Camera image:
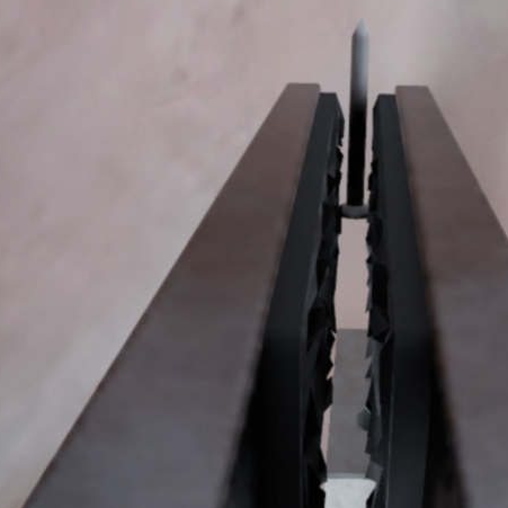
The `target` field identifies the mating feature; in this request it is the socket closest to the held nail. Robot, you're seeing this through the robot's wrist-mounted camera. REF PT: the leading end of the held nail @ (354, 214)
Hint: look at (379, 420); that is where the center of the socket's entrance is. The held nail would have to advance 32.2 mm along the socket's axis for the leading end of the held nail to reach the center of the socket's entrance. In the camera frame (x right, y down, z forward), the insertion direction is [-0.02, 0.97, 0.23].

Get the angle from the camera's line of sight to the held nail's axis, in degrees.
74°
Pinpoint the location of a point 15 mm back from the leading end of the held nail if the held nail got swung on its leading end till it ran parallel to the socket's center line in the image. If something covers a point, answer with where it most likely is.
(356, 93)
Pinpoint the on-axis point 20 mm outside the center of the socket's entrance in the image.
(383, 288)
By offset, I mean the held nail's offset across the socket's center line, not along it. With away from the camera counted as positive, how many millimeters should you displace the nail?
6.2 mm
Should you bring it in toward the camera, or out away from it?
Out away from it
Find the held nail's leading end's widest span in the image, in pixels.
38 px
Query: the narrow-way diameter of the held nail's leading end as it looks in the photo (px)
10 px
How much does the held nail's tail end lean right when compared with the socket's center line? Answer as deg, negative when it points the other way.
1
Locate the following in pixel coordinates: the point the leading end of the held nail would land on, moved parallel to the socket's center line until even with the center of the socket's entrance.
(350, 444)
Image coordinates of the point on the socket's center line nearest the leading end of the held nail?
(385, 202)
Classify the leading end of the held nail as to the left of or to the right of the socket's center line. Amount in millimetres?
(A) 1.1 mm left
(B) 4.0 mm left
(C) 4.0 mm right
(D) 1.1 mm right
B
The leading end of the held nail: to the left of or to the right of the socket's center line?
Left
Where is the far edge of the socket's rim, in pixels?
(379, 407)
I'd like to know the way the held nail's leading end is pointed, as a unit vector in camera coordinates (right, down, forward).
[-0.03, 0.97, 0.23]
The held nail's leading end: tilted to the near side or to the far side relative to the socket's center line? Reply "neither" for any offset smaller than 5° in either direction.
neither
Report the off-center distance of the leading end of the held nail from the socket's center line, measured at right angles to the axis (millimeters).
7.3 mm
